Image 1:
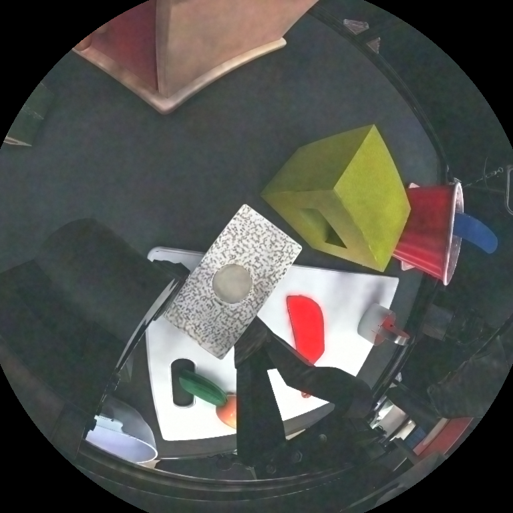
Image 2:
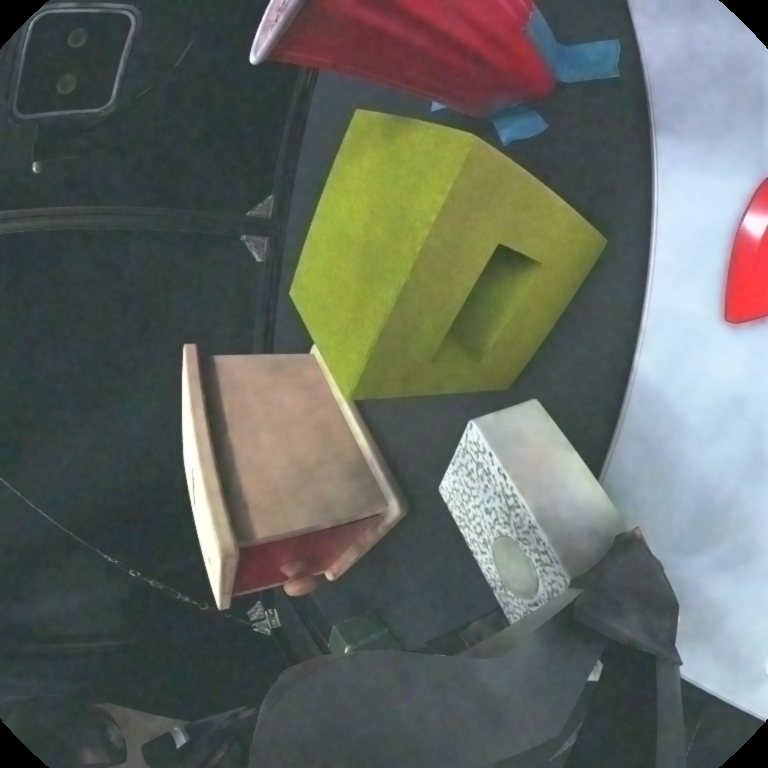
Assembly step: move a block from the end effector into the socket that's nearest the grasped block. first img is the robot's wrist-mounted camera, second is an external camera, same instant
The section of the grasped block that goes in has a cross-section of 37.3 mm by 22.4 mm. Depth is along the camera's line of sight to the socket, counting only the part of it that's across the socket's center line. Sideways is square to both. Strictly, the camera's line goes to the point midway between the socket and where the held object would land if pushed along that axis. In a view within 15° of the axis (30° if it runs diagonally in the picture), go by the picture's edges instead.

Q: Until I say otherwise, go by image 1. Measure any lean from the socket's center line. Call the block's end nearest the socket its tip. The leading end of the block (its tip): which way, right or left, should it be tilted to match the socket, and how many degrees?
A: Right, 2°

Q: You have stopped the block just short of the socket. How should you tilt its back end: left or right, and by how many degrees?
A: Left, 2°

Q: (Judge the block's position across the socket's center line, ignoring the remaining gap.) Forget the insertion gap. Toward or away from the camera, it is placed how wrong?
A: Too much toward the camera

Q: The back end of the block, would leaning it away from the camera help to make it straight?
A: Yes

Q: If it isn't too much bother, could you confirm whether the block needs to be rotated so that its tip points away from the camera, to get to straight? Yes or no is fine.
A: No

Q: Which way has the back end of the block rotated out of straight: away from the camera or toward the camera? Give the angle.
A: Toward the camera, 4°

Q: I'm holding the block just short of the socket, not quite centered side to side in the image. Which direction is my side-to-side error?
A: Leftward.

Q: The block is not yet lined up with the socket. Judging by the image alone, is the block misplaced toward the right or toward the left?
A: Toward the left
